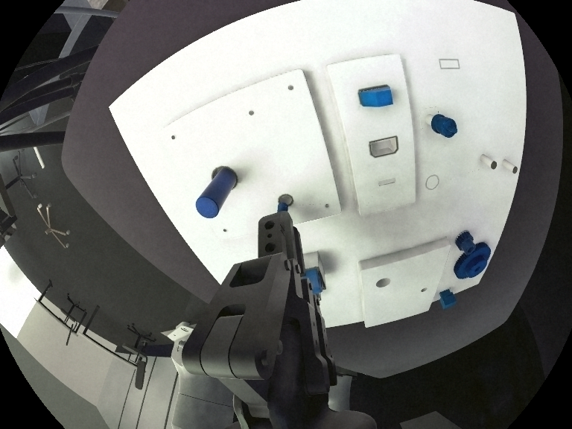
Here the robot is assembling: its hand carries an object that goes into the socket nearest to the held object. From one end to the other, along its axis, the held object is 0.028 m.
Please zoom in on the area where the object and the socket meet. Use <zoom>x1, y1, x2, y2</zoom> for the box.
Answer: <zoom>240, 150, 340, 250</zoom>
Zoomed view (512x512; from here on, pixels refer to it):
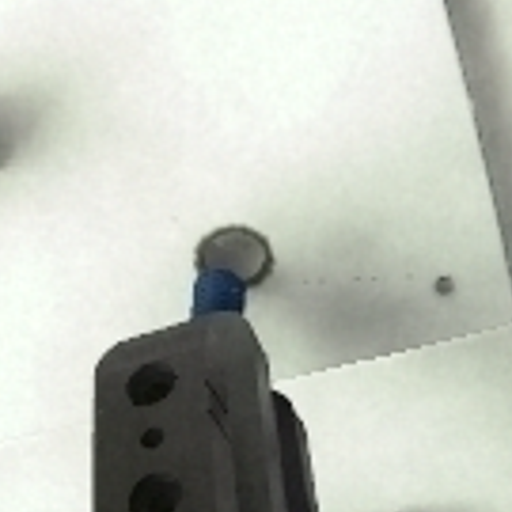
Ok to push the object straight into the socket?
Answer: Not yet. Swing the object's back end 14.9° to the near side, pivoting on its leading end. Shift the object 1.7 mm right and 3.2 mm to the near side. Then guide it straight in.
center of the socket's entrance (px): [233, 260]
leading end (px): [220, 284]
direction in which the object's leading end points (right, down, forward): [0.06, -0.77, 0.64]
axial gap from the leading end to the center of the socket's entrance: 2.3 mm
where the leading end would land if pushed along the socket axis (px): [221, 276]
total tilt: 14.9°
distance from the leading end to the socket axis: 3.6 mm
